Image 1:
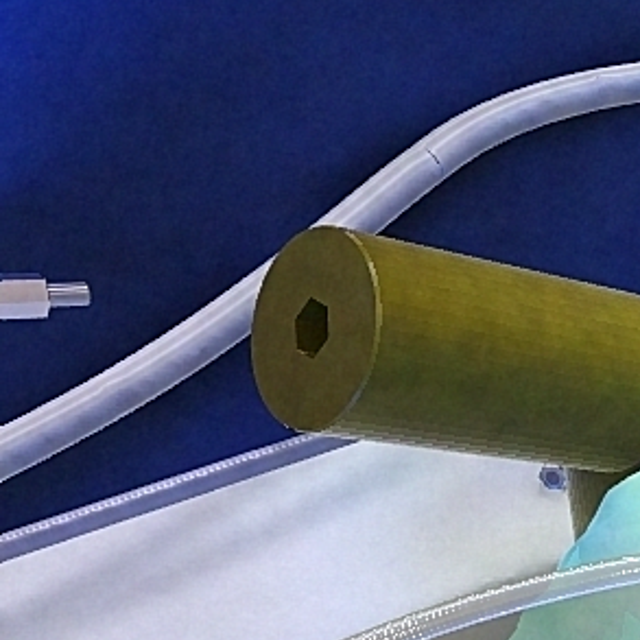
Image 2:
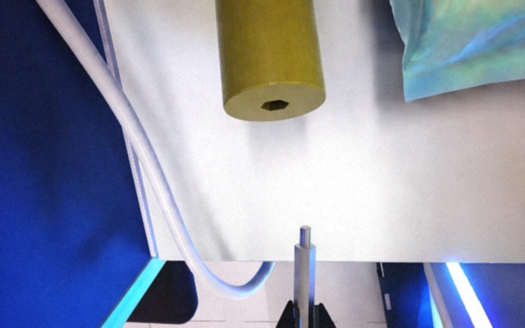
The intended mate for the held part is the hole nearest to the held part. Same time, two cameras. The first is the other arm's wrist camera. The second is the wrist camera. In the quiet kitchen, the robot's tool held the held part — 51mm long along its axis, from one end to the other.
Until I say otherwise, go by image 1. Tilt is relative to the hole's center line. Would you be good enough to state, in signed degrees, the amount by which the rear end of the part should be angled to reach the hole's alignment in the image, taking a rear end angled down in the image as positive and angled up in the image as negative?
-13°

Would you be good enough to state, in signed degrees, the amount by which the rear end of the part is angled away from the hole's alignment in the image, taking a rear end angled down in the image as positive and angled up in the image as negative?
+13°

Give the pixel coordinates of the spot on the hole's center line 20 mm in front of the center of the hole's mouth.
(176, 304)

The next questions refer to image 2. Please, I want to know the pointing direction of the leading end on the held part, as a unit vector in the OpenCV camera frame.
[0.01, -0.99, -0.11]

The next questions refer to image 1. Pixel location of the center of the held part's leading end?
(87, 293)

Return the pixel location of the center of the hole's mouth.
(311, 328)

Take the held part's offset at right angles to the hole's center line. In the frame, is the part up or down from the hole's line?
It's down from the line in the frame.

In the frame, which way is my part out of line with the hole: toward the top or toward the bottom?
bottom

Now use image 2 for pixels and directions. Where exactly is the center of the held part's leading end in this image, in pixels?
(305, 226)

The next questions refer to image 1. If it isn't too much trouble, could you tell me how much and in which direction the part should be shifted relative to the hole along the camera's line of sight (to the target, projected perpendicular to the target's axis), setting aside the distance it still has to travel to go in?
5 mm away from the camera

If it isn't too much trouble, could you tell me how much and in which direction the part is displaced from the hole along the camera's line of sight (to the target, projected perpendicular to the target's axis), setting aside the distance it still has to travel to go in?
5 mm toward the camera

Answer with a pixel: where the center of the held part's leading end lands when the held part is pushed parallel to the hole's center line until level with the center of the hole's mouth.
(330, 336)

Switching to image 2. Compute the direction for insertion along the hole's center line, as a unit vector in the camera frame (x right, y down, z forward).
[-0.10, -0.98, 0.18]

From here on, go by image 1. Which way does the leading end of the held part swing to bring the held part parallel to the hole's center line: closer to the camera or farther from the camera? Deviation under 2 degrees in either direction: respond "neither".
Farther

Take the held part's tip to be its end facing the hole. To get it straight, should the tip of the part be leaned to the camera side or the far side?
Lean it 12° to the far side.

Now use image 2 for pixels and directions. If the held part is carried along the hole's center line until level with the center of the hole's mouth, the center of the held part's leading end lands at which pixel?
(290, 102)

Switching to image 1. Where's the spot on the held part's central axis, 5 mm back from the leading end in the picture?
(43, 295)

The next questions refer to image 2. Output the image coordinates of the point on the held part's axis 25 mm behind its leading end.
(303, 316)

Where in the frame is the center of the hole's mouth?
(274, 105)

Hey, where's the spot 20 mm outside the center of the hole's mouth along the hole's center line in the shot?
(282, 175)
